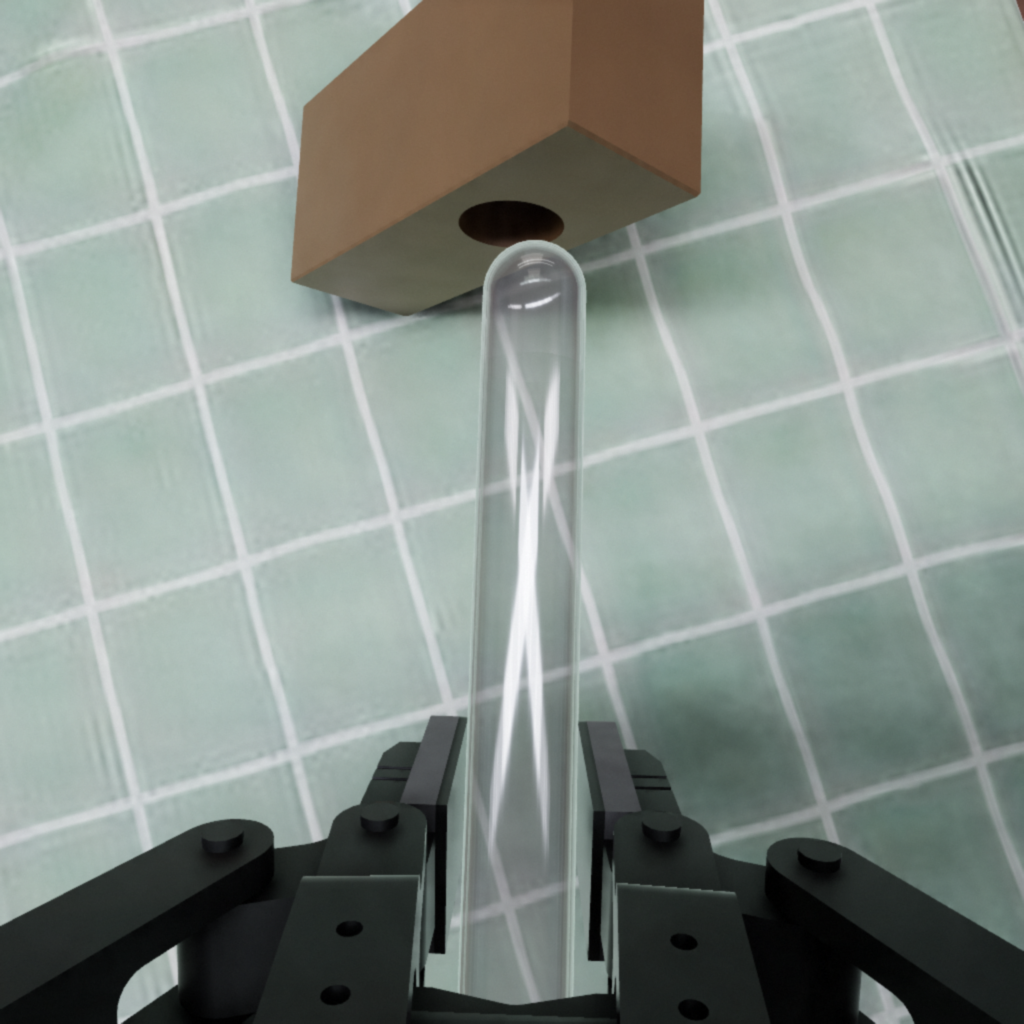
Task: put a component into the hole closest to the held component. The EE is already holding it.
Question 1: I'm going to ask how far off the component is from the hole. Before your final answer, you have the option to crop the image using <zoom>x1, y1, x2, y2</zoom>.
<zoom>340, 130, 870, 660</zoom>
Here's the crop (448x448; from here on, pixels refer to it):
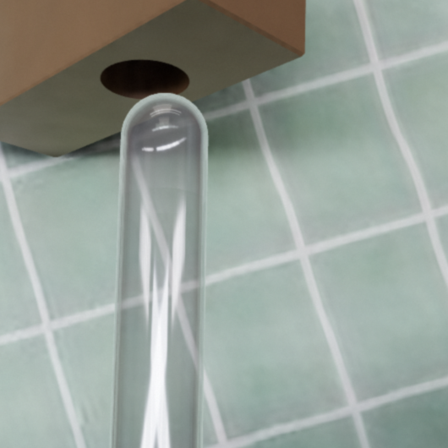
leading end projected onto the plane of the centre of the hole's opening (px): (166,81)
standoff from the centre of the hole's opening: 3.8 mm
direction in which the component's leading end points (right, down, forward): [0.03, -0.99, 0.14]
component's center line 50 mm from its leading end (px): (159,318)
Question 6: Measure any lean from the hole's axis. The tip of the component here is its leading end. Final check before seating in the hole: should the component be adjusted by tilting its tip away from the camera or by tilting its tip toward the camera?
It should be adjusted by tilting its tip 2° toward the camera.
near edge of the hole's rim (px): (145,59)
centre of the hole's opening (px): (144,80)
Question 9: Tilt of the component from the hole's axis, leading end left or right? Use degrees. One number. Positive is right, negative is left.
-1
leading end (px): (165,97)
